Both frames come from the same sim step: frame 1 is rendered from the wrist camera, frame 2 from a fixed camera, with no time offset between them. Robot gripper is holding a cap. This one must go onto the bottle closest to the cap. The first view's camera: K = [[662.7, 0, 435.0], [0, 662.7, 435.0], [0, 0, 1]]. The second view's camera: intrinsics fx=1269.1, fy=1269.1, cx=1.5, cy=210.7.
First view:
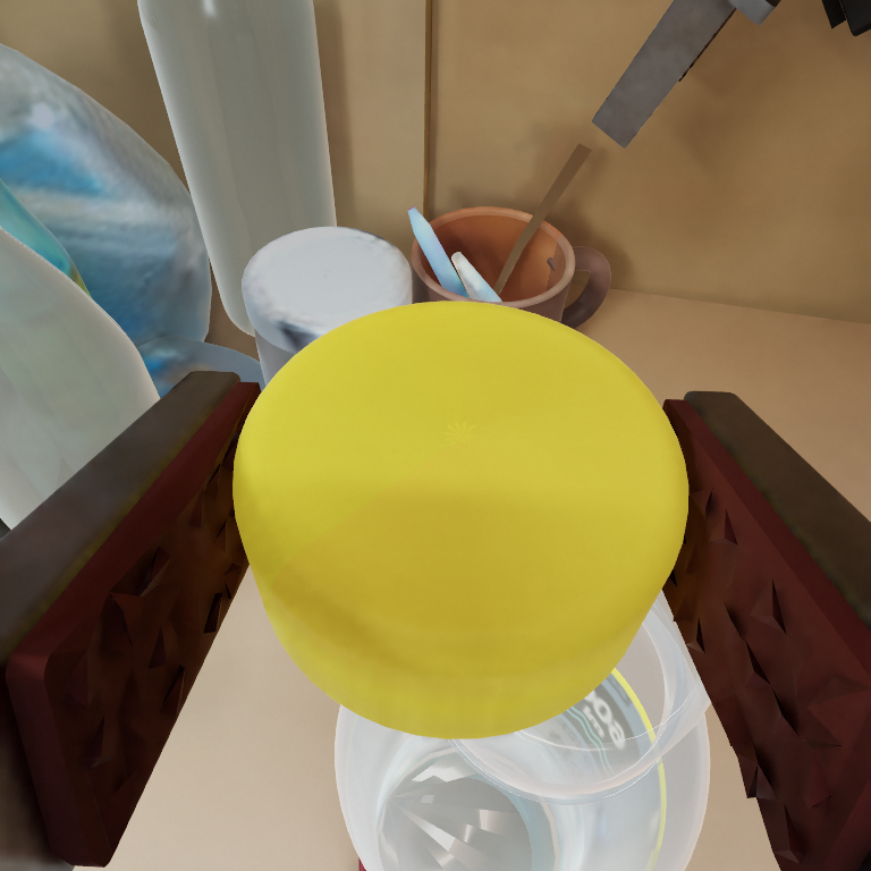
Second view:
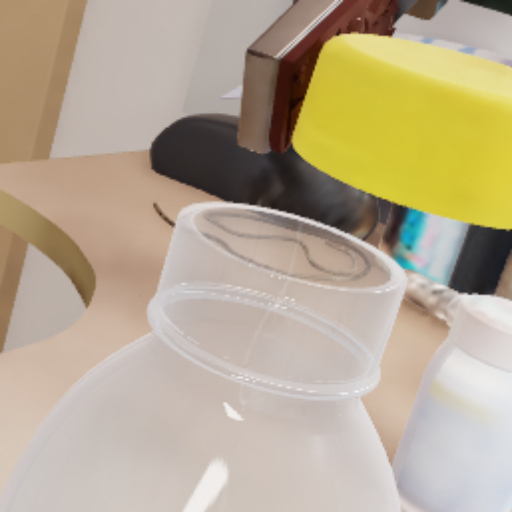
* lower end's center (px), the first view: (453, 538)
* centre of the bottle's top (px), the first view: (574, 608)
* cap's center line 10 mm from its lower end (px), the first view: (458, 484)
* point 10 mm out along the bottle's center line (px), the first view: (590, 571)
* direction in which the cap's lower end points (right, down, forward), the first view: [-0.02, 0.63, 0.78]
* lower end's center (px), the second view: (424, 178)
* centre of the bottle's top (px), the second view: (291, 245)
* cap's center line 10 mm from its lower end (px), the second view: (445, 115)
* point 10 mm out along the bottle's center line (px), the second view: (309, 186)
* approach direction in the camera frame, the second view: [-0.21, 0.93, 0.31]
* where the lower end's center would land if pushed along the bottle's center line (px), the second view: (388, 283)
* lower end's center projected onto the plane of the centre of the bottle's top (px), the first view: (446, 606)
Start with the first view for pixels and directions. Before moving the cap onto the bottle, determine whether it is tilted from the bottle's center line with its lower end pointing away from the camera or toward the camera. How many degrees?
0 deg
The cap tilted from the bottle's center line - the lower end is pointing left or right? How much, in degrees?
0 deg
